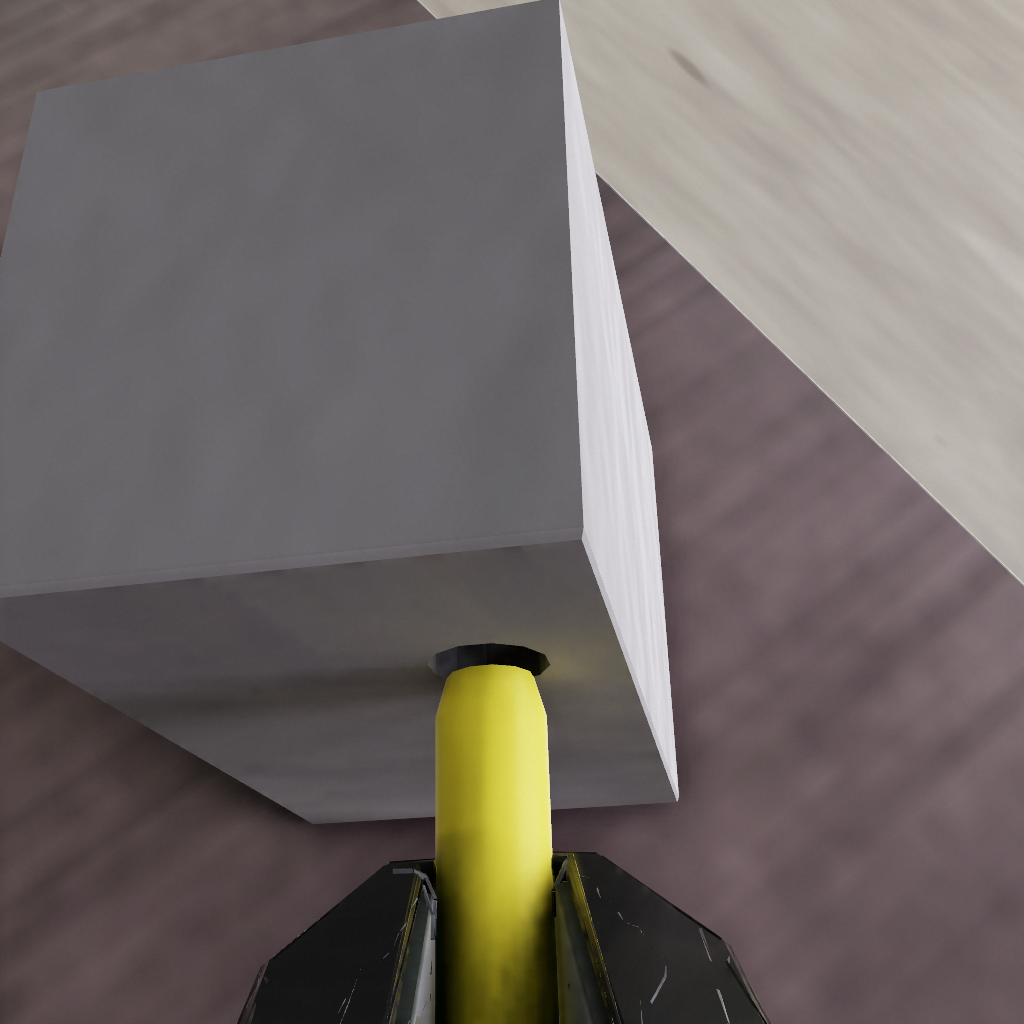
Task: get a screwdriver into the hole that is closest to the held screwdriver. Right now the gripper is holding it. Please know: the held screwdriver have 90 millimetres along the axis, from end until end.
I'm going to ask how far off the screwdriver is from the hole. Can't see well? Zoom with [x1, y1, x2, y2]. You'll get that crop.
[200, 414, 810, 1024]
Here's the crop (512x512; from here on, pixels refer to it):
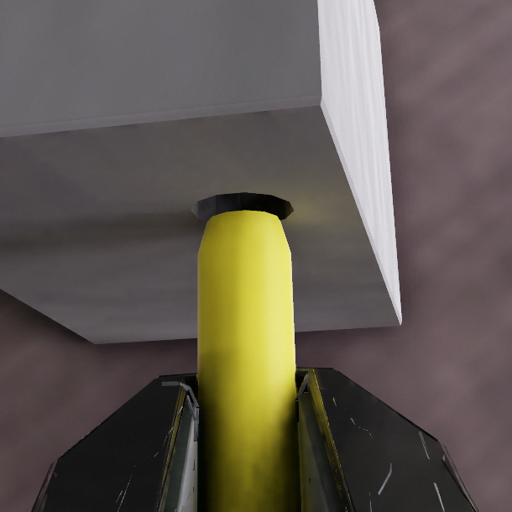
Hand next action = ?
Move the screwdriver 1.7 mm nearer to the camera. Then guide it straight in.
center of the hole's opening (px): (242, 210)
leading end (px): (243, 221)
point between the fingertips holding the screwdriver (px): (246, 391)
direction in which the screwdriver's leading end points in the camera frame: [-0.03, -0.90, 0.43]
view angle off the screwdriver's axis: 72 deg
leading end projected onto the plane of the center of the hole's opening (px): (243, 216)
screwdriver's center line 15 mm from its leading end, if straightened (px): (245, 392)
